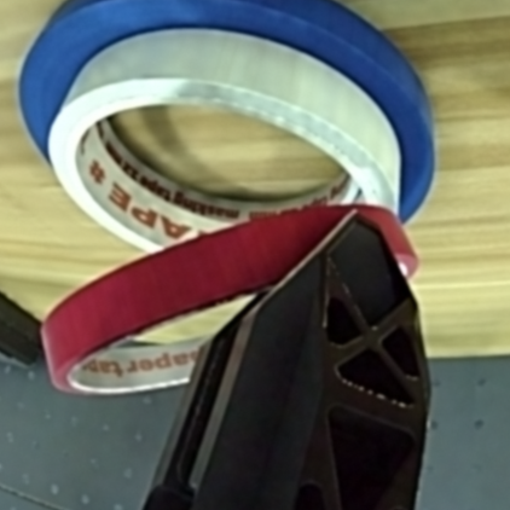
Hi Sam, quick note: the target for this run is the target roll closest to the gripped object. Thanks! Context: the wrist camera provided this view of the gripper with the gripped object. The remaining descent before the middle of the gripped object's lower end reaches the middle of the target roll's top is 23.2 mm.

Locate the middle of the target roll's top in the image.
(219, 207)

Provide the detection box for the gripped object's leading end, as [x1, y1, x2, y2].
[41, 202, 398, 353]

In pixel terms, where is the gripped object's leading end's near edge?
(256, 216)

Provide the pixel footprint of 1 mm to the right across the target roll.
4.0

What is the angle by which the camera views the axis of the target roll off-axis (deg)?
61°

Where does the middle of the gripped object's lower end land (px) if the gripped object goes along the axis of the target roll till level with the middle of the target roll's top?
(245, 211)

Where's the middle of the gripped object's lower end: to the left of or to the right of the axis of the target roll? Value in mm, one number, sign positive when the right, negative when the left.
6

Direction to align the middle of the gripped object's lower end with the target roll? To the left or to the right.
left

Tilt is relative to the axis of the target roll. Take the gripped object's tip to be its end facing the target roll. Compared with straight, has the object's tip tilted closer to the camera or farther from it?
Closer to the camera.

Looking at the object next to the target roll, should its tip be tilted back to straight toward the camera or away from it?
Its tip should be tilted back away from the camera.
